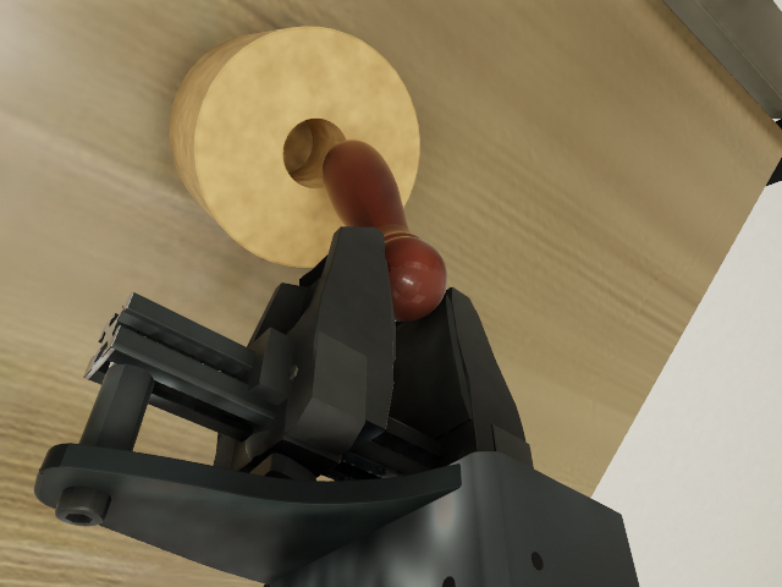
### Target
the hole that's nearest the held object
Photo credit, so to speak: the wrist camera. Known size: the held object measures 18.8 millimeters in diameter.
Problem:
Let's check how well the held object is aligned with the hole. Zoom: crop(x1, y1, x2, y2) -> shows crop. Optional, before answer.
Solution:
crop(240, 20, 550, 330)
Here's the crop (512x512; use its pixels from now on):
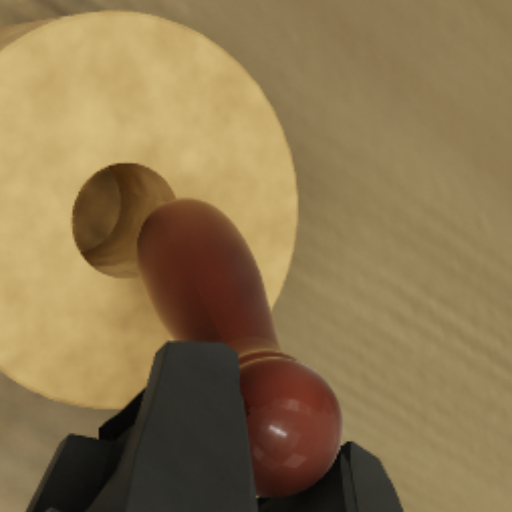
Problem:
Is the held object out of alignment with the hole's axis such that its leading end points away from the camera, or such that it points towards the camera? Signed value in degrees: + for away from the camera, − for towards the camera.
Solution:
6
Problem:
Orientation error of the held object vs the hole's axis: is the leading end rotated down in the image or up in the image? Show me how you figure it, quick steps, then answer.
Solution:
Leading end at (183, 241)
50 mm back along its center line: (248, 377)
If it were straight, that would be at (321, 290)
The difference has a component of 106.8 px down in the image
At about 7.31 px/mm, that's 106.8 / 7.31 = 14.6 mm
Its back end leans asin(14.6 / 50) = 17° that way, so its leading end points up in the image
Answer: up
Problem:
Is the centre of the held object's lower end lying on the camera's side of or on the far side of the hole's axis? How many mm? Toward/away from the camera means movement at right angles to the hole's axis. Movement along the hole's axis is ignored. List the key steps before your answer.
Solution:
Leading end at (183, 241), hole at (127, 221)
Gap along the axis ≈ 6.4 mm
Pushed straight in, it lands at (170, 236)
Its miss has a component of 45.6 px away from the camera
Scale that way ≈ 5.24 px/mm
Offset = 45.6 / 5.24 = 8.7 mm
Answer: 8.7 mm to the far side
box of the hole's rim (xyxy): [71, 162, 180, 278]
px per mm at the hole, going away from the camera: 5.4
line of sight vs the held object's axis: 24°
